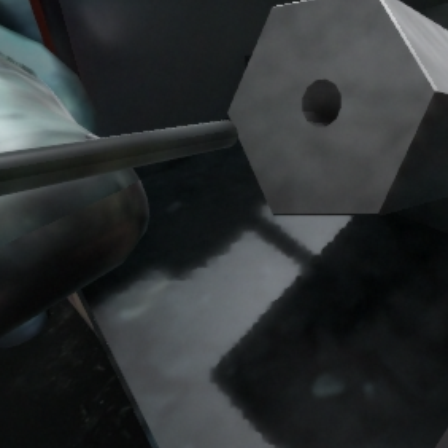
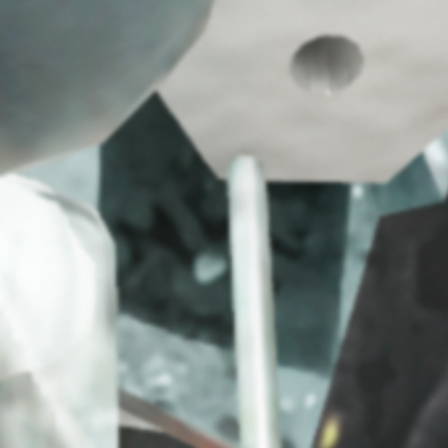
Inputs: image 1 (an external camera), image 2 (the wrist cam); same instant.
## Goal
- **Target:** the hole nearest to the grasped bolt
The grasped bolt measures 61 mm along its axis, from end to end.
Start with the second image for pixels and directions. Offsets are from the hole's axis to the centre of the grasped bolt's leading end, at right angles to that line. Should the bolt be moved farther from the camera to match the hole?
No

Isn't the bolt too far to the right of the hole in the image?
No

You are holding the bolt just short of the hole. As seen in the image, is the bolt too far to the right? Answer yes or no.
No

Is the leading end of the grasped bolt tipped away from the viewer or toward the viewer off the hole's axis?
Toward

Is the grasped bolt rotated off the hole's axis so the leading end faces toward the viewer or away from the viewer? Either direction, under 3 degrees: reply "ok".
Toward

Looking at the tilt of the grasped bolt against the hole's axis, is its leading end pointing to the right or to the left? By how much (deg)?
1 degree left

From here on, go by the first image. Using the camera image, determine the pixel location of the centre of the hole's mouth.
(321, 103)

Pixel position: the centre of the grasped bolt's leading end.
(230, 133)

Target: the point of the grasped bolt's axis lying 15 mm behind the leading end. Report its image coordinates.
(133, 150)

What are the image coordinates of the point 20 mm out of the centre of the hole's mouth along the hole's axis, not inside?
(221, 89)

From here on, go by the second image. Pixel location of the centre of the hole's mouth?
(326, 65)

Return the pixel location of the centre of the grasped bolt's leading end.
(245, 164)

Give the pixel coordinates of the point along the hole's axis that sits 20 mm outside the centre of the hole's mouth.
(337, 197)

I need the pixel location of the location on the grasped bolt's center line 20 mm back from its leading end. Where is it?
(254, 320)

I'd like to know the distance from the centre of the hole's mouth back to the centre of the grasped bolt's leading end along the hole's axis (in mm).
10.7

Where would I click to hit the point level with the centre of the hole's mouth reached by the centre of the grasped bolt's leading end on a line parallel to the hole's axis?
(243, 96)

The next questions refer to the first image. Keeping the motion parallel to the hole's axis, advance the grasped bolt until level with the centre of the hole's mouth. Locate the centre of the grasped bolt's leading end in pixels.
(280, 134)
